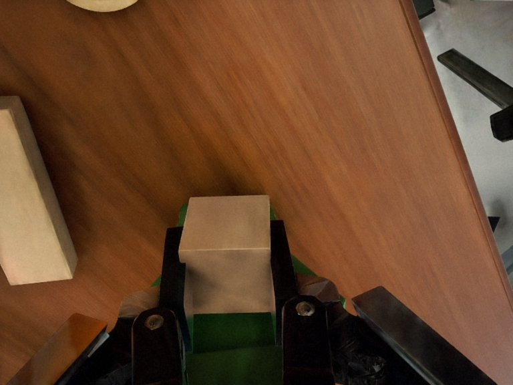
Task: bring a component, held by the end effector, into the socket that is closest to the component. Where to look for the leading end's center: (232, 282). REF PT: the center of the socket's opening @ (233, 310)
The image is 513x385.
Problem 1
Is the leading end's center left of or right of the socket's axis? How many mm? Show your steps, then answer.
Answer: Leading end at (232, 282), socket at (233, 310)
Gap along the axis ≈ 10.4 mm
Pushed straight in, it lands at (234, 302)
Its miss has a component of 2.4 px right
Scale that way ≈ 2.71 px/mm
Offset = 2.4 / 2.71 = 0.9 mm
Answer: right, 0.9 mm
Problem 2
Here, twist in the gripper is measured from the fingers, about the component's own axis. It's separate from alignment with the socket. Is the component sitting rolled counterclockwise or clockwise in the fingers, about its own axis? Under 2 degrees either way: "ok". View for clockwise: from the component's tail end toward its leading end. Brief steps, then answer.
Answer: Across its leading end, its midline runs from (194, 283) to (271, 281)
Square in the fingers, that would run from (193, 286) to (271, 279)
So it's rolled about 5° clockwise
Answer: clockwise
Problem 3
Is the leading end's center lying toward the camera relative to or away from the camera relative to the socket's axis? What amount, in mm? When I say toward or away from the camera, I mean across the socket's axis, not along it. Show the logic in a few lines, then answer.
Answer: Leading end at (232, 282), socket at (233, 310)
Gap along the axis ≈ 10.4 mm
Pushed straight in, it lands at (234, 302)
Its miss has a component of 7.8 px away from the camera
Scale that way ≈ 2.07 px/mm
Offset = 7.8 / 2.07 = 3.8 mm
Answer: away, 3.8 mm
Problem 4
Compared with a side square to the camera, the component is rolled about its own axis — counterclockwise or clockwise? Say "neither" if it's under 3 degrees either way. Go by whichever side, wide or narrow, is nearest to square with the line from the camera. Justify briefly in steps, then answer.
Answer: Across its leading end, its midline runs from (194, 283) to (271, 281)
Square to the camera, that would run from (193, 287) to (271, 278)
So it's rolled about 7° clockwise
Answer: clockwise
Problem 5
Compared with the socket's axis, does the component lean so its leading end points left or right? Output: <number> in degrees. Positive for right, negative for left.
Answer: -1
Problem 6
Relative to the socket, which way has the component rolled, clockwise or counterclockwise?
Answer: clockwise
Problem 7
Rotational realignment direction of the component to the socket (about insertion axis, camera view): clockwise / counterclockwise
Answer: counterclockwise
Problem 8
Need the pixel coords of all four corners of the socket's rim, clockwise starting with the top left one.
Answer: (189, 282), (271, 273), (284, 343), (188, 354)
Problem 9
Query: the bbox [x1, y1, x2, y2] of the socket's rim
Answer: [188, 273, 284, 354]
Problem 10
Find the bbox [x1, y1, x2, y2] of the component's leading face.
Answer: [188, 254, 272, 315]
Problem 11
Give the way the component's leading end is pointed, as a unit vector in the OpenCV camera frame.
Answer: [0.04, 0.83, 0.56]
